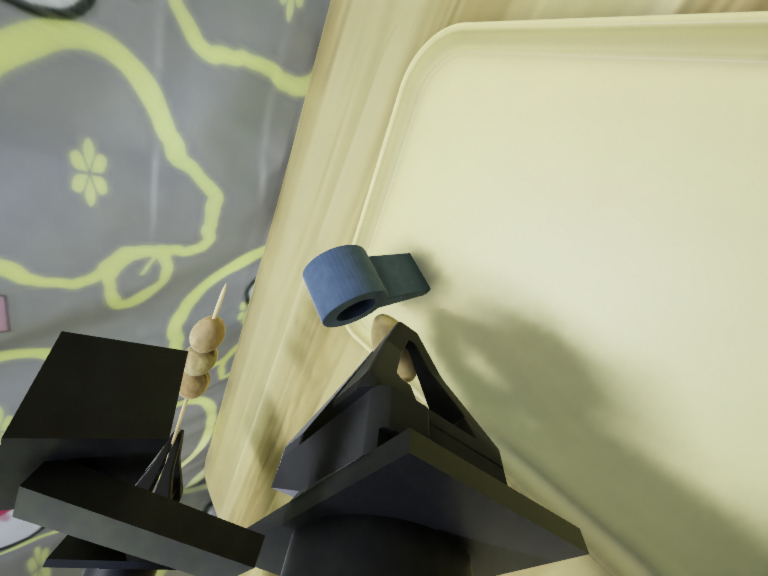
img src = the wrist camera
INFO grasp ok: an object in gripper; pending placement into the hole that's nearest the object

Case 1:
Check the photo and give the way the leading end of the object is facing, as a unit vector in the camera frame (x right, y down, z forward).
[-0.44, -0.85, 0.31]

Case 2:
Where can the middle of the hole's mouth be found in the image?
(356, 310)

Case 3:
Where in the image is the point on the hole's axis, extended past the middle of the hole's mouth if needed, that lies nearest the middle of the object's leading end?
(360, 319)

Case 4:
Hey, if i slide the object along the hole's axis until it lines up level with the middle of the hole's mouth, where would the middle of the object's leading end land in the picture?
(373, 306)

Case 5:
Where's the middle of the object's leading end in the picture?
(378, 315)

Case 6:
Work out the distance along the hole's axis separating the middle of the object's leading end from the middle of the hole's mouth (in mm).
6

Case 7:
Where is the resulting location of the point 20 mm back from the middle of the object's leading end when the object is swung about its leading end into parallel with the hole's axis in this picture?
(393, 345)

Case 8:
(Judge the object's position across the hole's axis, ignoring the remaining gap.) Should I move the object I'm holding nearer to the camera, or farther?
I should move it nearer.

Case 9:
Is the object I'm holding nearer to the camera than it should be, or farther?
It's farther than it should be.
